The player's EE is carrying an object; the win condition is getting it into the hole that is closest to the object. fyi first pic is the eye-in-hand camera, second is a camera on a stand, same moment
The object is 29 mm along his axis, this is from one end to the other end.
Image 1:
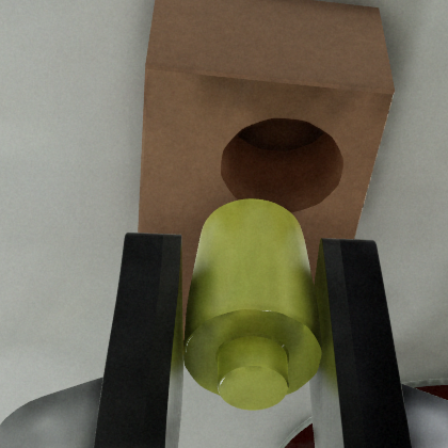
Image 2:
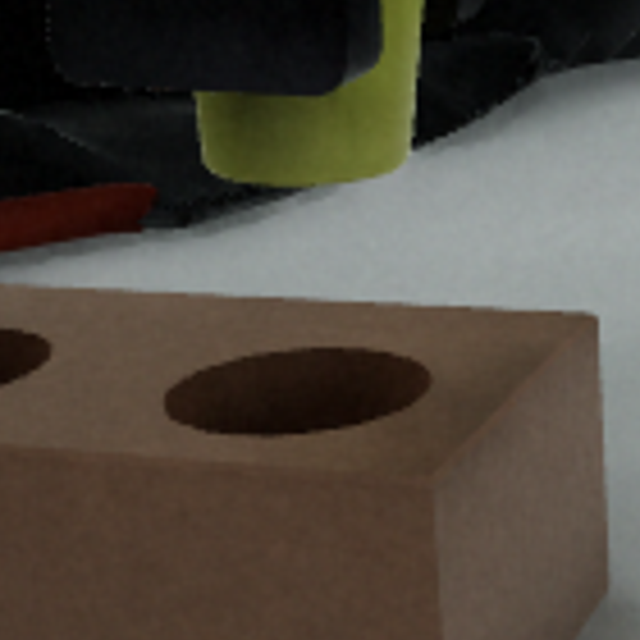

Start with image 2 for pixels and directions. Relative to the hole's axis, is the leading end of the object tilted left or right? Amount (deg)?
Left, 3°
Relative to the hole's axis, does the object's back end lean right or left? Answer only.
Right
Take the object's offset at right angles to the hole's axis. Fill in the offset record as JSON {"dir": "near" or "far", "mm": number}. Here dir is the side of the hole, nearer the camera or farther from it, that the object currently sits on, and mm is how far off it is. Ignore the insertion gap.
{"dir": "far", "mm": 5}
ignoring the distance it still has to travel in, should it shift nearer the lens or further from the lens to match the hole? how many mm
nearer the lens, 5 mm
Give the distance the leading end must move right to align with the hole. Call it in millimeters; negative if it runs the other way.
-2
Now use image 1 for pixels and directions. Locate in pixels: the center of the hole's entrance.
(281, 167)
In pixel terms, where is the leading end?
(251, 237)
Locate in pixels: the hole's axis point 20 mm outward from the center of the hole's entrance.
(285, 255)
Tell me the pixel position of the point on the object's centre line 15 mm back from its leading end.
(252, 309)
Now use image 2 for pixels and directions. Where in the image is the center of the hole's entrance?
(298, 389)
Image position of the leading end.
(306, 163)
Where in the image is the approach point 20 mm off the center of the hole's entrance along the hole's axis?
(278, 131)
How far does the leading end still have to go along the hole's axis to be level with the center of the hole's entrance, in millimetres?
16 mm
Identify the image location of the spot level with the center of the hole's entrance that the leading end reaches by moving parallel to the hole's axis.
(322, 367)
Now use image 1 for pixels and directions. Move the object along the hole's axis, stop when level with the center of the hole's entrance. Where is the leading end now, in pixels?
(251, 166)
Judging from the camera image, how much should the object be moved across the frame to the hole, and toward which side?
5 mm toward the right
